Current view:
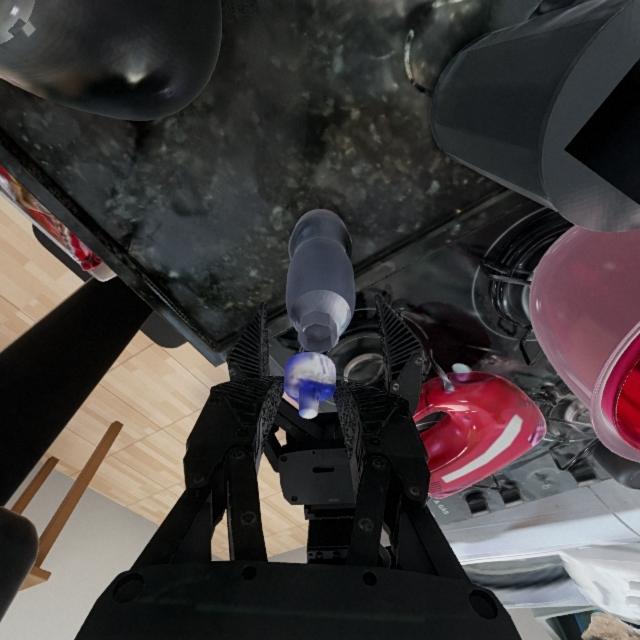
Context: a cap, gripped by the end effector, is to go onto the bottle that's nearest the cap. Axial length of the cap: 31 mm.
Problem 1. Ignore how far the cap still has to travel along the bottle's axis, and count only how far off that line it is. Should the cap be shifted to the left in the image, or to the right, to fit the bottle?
It should be shifted to the right.
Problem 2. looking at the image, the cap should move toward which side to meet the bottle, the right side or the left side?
the right side
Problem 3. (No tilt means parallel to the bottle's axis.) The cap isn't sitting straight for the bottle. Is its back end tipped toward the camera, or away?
Away
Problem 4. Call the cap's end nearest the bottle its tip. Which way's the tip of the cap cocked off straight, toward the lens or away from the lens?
Toward
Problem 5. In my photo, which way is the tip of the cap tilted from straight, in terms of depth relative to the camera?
Toward the camera
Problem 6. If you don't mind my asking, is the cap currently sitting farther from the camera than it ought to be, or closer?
farther
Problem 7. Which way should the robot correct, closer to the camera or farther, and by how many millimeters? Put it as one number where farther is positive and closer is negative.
-11.5 mm
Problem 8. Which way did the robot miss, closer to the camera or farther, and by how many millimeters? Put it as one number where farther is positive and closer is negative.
+11.5 mm
